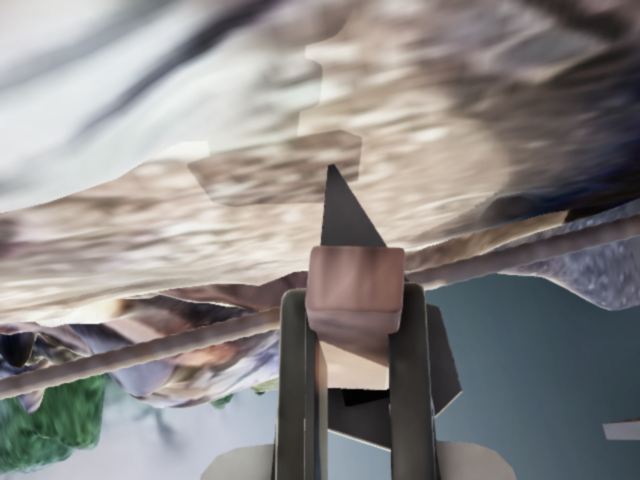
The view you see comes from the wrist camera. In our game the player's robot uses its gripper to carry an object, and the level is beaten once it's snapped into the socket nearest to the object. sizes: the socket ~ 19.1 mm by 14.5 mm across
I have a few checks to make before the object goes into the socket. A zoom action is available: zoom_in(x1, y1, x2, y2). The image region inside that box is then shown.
zoom_in(170, 230, 420, 480)
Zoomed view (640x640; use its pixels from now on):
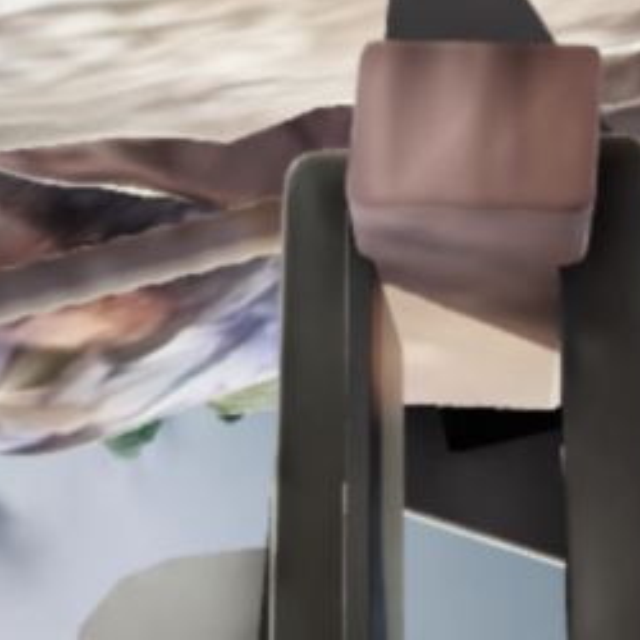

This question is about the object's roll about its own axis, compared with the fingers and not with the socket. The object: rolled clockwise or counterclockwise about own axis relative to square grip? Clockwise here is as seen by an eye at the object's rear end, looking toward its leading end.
clockwise

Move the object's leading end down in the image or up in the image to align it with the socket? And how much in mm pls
up, 1 mm

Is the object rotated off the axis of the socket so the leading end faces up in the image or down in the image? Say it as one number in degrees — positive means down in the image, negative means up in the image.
8

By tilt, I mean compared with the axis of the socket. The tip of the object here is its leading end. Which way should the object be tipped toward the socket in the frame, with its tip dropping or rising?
rising

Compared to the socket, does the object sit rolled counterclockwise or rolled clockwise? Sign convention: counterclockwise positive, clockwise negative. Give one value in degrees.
-15

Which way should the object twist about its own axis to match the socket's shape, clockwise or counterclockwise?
counterclockwise

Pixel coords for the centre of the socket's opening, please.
(533, 345)

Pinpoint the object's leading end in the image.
(475, 349)

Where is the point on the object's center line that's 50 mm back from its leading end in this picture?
(464, 139)

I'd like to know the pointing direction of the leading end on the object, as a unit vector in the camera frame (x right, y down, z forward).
[0.06, 0.41, 0.91]

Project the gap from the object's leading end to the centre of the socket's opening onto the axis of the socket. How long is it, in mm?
Unclear when looking along the axis: roughly 0 to 12 mm. A side view would settle it.

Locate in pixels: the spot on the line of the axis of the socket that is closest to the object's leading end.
(533, 342)

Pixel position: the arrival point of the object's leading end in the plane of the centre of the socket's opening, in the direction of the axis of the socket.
(476, 353)
